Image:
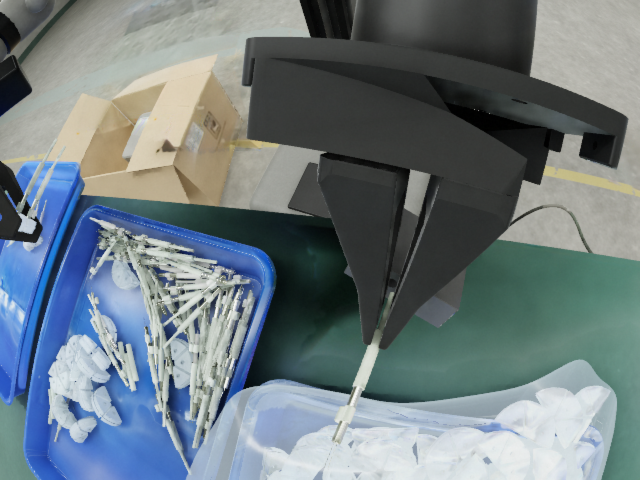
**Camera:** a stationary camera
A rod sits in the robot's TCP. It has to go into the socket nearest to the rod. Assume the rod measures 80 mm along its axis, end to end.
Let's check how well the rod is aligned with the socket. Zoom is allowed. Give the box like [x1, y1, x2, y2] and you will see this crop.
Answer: [340, 250, 440, 350]
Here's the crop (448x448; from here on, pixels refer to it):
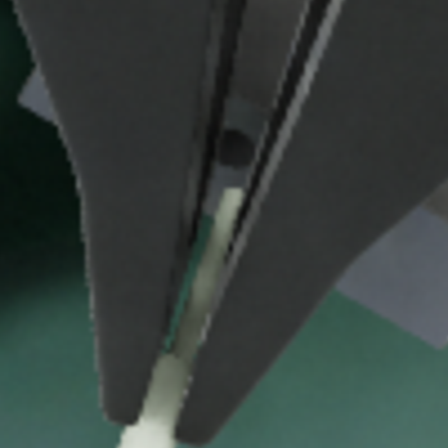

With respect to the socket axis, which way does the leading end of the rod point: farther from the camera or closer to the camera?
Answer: Closer

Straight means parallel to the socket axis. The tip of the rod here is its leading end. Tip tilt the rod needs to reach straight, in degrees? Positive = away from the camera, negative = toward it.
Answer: +4.7°
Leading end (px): [235, 194]

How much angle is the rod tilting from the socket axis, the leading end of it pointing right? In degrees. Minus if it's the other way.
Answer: -3.9
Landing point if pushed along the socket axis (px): [245, 169]
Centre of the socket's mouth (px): [230, 148]

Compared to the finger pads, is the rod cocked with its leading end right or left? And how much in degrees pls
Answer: Right, 2.1 degrees
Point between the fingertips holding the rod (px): [165, 396]

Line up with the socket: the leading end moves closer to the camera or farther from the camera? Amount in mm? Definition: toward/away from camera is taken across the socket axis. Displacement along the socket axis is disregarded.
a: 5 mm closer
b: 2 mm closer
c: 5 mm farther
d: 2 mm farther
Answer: b

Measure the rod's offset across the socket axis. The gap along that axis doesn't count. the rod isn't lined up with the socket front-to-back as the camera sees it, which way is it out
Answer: back, away from the camera

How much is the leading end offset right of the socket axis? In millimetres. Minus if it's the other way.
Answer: 2

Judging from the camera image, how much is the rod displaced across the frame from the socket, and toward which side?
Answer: 2 mm toward the right
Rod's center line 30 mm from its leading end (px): [147, 446]
